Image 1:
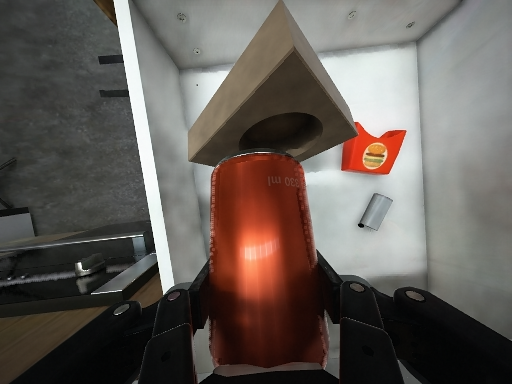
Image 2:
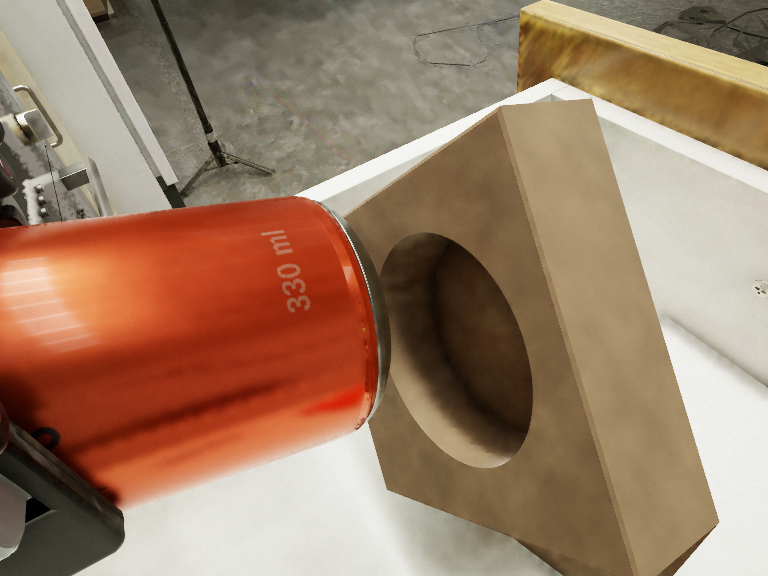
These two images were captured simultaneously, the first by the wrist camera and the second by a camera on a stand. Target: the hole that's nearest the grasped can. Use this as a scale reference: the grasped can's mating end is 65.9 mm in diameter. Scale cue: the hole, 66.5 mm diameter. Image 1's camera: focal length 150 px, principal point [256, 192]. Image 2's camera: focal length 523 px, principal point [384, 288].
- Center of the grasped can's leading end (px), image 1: [256, 165]
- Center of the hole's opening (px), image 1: [279, 143]
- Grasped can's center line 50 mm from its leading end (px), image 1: [261, 234]
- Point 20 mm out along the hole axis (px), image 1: [283, 166]
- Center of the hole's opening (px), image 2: [440, 350]
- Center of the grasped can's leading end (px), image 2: [346, 309]
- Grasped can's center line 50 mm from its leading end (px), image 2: [155, 353]
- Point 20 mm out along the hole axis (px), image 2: [379, 373]
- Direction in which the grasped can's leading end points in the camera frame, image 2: [0.87, -0.19, 0.45]
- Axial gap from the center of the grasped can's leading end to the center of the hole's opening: 18.7 mm
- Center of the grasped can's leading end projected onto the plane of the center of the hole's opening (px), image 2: [401, 293]
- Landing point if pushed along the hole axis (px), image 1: [253, 144]

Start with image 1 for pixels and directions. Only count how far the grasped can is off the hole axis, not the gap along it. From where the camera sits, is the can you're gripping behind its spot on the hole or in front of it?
In front

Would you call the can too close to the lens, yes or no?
Yes
